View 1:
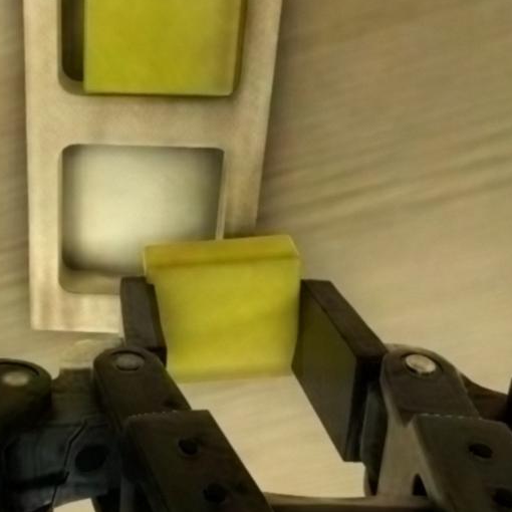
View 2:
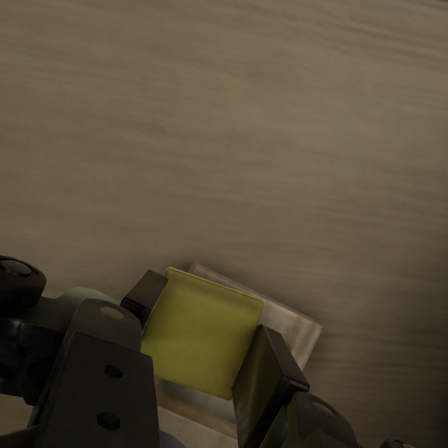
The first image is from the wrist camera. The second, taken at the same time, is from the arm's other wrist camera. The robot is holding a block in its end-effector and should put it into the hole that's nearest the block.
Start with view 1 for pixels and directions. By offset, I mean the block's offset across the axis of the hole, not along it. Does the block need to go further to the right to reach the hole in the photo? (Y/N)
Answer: N
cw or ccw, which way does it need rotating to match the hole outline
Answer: cw
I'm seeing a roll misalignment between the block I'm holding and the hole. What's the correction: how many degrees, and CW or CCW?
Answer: 6° CW
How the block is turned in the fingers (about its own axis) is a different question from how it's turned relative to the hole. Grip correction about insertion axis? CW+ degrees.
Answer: +6°
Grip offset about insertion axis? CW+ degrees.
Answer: -6°
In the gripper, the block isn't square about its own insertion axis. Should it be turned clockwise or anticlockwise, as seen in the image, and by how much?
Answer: clockwise, 6°
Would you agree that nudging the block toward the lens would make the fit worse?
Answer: No
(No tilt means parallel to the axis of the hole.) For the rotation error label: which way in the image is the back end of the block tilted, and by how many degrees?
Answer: Right, 2°
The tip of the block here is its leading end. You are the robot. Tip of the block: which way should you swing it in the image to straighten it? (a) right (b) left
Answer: a
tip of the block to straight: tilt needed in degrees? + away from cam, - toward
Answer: +4°
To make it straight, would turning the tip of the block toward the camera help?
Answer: No
